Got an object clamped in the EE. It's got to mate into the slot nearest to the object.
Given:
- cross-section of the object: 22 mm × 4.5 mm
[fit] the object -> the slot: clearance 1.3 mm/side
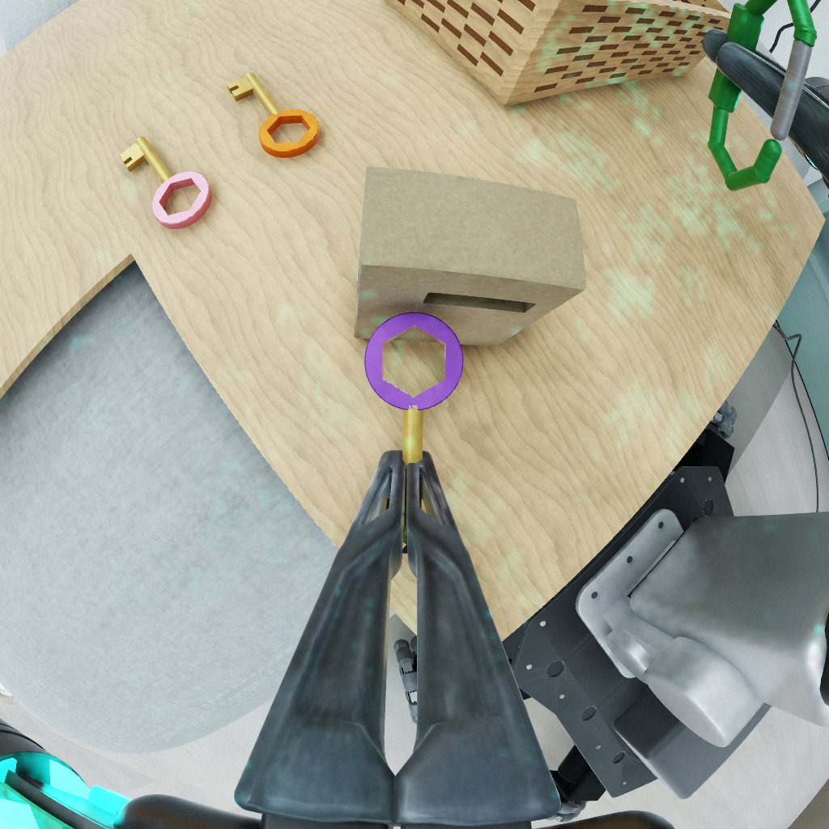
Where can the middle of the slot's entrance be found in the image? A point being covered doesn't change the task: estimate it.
(479, 302)
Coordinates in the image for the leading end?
(415, 313)
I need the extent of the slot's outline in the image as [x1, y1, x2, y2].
[422, 292, 537, 312]
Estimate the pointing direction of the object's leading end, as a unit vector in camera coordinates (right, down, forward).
[0.02, -1.00, -0.05]
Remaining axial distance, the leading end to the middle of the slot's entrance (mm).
1.9 mm
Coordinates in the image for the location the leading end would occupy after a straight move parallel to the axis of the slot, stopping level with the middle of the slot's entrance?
(415, 305)
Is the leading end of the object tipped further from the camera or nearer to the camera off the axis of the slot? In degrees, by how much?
nearer, 7 degrees
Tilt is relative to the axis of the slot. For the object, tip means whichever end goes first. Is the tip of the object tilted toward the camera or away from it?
toward
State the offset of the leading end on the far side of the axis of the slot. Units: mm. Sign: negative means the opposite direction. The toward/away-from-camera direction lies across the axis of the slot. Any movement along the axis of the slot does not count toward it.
+2.6
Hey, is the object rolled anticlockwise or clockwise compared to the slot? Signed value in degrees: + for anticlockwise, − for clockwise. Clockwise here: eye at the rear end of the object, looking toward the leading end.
+10
